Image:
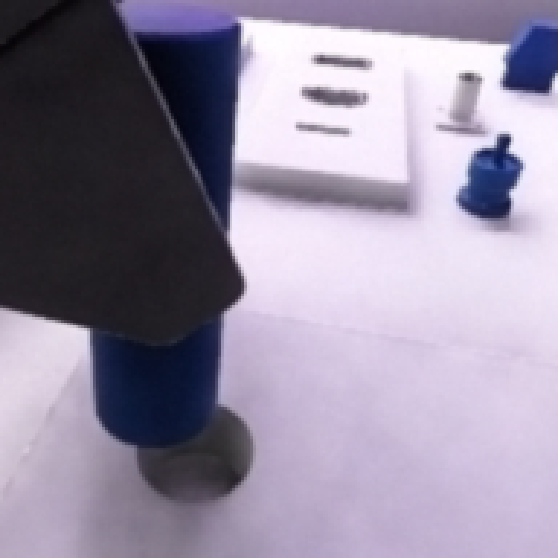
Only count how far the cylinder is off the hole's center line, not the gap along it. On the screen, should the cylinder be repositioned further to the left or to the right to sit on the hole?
It should be repositioned further to the right.
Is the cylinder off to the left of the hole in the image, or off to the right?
It's off to the left.
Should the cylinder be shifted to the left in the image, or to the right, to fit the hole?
It should be shifted to the right.
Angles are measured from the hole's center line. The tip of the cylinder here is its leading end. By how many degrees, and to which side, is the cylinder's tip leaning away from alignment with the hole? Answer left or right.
2 degrees, left
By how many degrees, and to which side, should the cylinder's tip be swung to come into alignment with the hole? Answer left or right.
2 degrees, right
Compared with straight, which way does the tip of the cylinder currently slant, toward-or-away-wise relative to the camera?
Toward the camera
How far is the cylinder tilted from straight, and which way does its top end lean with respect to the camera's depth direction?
5 degrees, top end away from the camera
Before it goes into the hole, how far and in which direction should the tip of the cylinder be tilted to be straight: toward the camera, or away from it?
5° away from the camera
